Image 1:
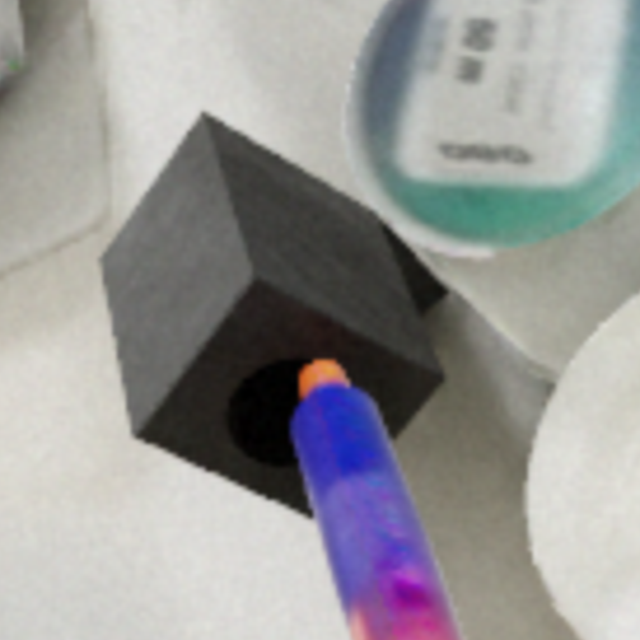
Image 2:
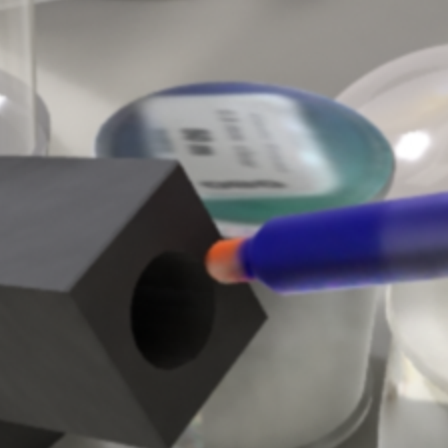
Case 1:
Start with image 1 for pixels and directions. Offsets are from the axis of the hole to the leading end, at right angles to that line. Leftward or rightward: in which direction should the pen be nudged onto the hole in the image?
Leftward
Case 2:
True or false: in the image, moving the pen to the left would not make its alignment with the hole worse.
True
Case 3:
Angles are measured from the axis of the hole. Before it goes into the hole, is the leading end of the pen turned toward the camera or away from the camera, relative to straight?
away
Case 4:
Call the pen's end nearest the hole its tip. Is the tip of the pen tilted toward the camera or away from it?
away
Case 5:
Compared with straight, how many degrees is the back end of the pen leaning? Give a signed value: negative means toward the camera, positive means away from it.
-8°
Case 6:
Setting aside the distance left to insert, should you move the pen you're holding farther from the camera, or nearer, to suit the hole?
Farther
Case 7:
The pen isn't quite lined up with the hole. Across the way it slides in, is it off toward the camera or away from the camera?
toward
